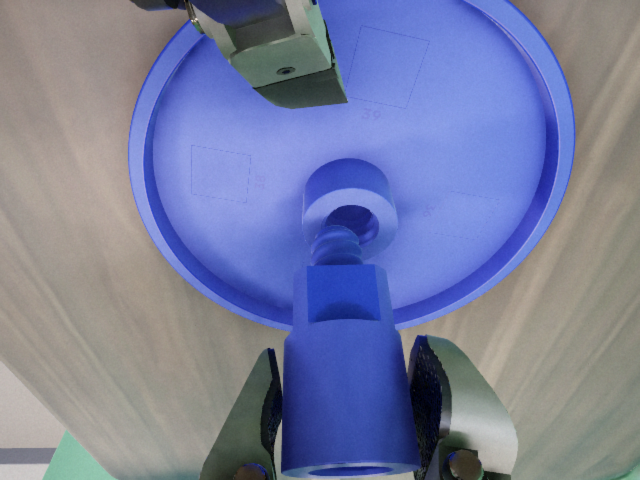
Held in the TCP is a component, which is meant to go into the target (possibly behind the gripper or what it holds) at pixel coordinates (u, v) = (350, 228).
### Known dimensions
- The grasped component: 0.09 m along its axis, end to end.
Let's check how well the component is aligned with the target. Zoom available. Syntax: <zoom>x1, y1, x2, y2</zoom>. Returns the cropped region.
<zoom>230, 160, 480, 410</zoom>
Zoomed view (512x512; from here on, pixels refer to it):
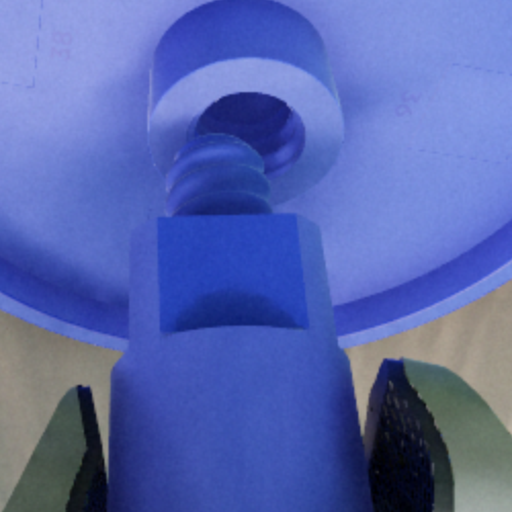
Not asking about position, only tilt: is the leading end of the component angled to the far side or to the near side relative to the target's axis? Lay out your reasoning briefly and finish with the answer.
If it were straight, the component would be seen about 40° from end-on
It's seen about 54° from end-on
Its tail end leans 54 - 40 = 14° to the far side, so its leading end points to the near side
=> Near side
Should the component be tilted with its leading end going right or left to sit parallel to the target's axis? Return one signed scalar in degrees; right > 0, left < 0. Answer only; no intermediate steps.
0
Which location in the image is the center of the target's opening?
[246, 139]
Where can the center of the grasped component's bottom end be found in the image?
[215, 156]
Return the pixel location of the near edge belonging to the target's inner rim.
[243, 91]
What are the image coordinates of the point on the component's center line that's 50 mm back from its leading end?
[229, 380]
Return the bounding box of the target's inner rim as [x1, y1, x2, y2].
[187, 92, 305, 182]
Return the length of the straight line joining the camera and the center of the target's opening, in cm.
18.0 cm
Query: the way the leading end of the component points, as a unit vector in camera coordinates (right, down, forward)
[-0.03, -0.81, 0.58]
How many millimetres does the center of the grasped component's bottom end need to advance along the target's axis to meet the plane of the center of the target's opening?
5.4 mm
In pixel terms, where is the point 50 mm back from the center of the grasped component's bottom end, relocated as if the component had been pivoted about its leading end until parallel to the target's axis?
[224, 347]
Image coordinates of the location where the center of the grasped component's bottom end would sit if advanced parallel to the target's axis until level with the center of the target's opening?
[214, 140]
